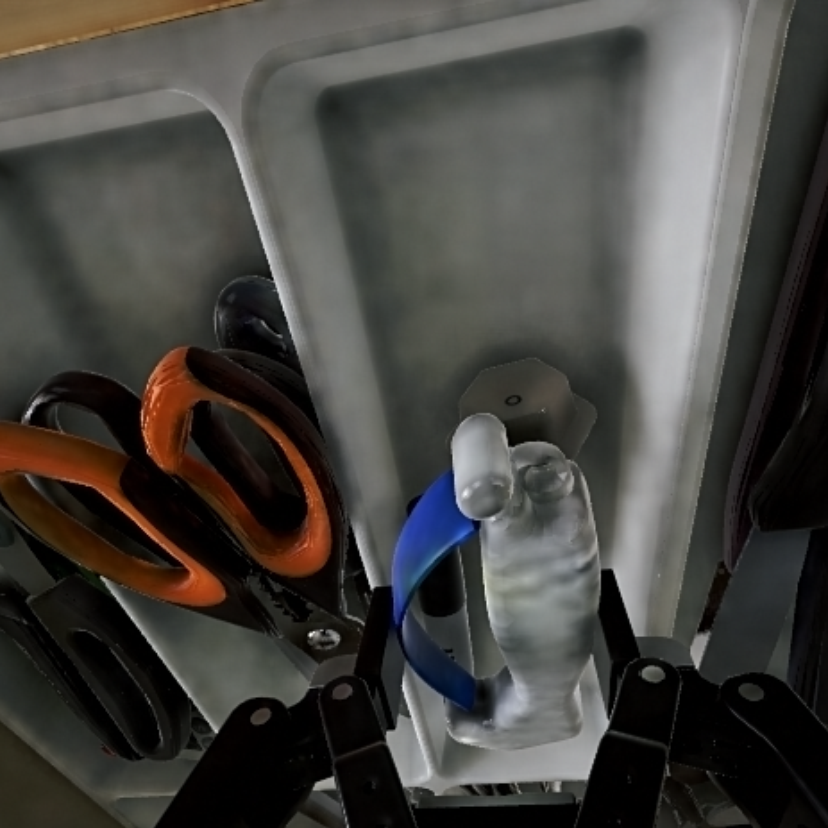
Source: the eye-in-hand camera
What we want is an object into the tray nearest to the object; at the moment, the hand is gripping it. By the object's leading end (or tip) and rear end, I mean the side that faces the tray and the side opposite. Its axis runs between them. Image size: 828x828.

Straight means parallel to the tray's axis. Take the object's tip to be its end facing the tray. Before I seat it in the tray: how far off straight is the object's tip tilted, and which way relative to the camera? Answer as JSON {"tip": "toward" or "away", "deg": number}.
{"tip": "toward", "deg": 8}
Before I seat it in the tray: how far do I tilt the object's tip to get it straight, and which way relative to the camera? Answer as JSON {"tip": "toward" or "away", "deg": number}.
{"tip": "away", "deg": 8}
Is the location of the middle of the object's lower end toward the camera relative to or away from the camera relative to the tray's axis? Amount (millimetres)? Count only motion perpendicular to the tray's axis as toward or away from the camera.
toward, 4.3 mm
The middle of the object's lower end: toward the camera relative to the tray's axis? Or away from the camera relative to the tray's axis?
toward
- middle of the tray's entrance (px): (516, 578)
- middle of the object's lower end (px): (491, 597)
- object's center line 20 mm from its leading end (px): (494, 653)
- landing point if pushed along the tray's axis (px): (490, 570)
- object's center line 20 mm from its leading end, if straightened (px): (494, 647)
